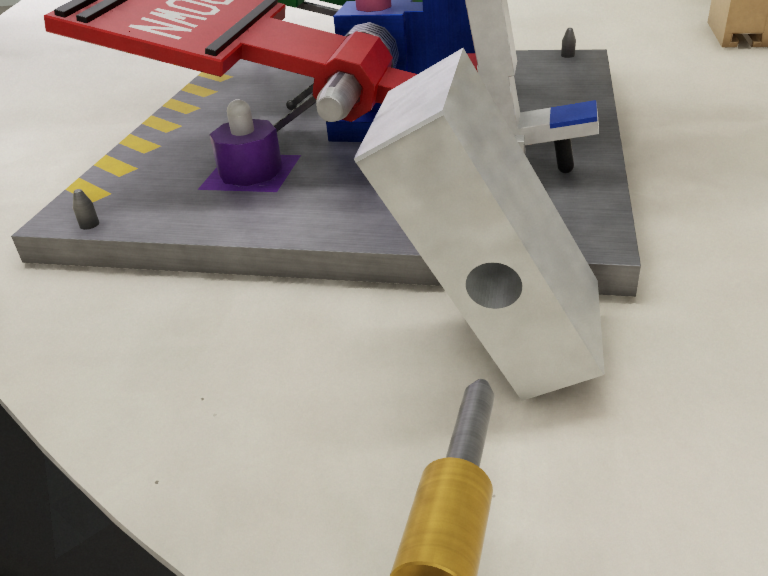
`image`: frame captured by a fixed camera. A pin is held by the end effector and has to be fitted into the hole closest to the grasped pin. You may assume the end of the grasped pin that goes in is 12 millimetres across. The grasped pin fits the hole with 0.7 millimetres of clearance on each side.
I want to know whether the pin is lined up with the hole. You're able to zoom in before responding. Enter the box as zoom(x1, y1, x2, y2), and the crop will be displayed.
zoom(200, 116, 660, 576)
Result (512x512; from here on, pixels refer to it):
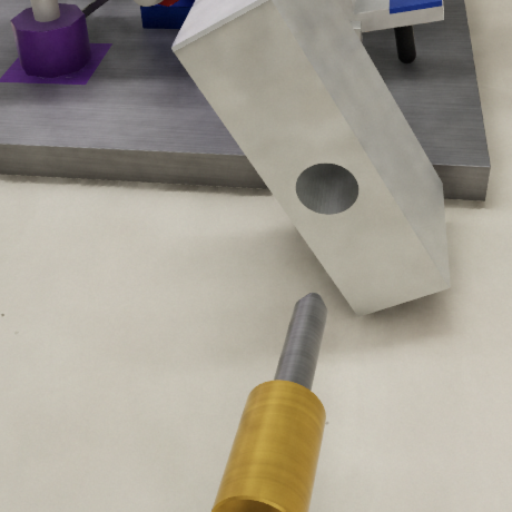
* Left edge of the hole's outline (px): (295, 185)
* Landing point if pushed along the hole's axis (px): (327, 189)
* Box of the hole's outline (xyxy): [295, 163, 358, 214]
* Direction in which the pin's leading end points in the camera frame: [0.26, -0.45, 0.85]
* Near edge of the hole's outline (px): (330, 163)
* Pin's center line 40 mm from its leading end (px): (272, 464)
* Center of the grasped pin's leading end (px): (313, 298)
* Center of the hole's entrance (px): (326, 189)
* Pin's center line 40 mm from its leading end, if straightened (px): (290, 493)

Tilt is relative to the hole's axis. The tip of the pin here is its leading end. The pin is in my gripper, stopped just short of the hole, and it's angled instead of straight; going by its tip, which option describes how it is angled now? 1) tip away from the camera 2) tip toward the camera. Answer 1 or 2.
1

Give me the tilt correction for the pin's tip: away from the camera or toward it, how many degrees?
Toward the camera, 7.7°
